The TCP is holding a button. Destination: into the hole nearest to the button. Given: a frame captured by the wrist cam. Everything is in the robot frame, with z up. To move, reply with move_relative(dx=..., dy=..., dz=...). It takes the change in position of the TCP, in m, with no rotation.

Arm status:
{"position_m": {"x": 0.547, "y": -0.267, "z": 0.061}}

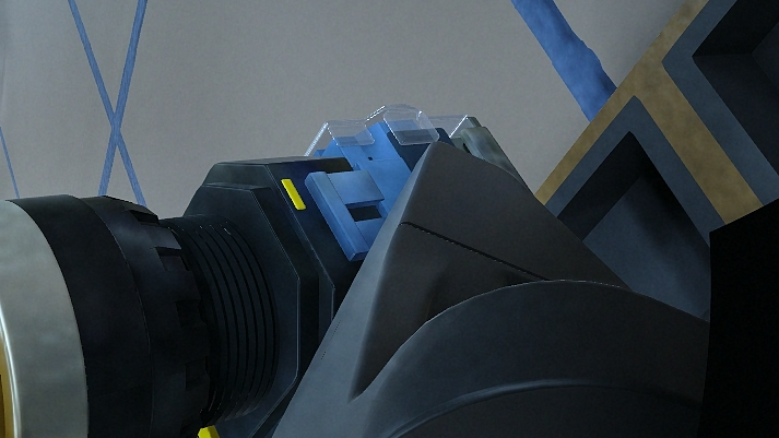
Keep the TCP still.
move_relative(dx=0.000, dy=0.000, dz=0.000)
